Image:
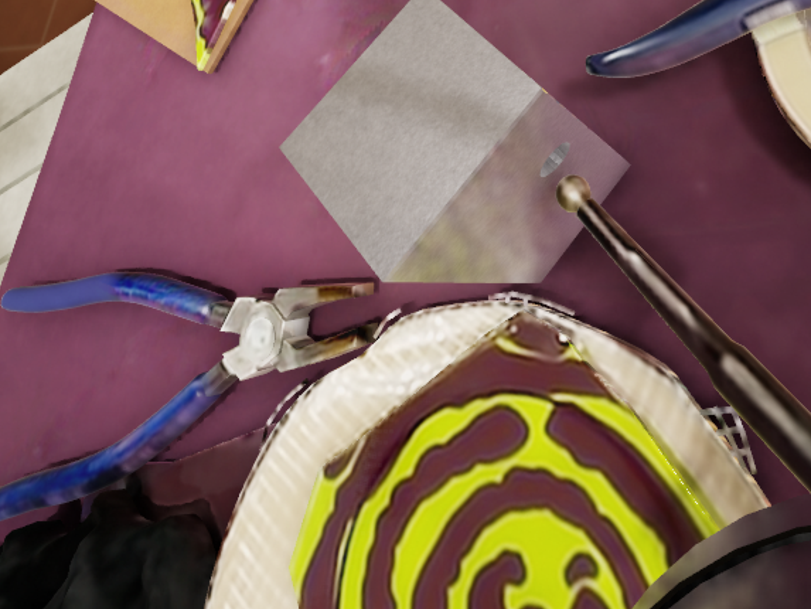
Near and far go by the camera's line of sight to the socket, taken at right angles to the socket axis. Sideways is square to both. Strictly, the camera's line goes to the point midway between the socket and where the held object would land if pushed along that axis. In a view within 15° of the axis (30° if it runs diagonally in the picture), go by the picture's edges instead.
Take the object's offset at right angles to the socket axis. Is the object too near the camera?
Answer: No

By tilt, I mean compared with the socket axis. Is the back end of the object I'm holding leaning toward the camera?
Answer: Yes.

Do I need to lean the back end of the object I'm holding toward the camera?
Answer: No.

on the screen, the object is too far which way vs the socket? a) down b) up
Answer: a

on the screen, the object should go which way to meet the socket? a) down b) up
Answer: b
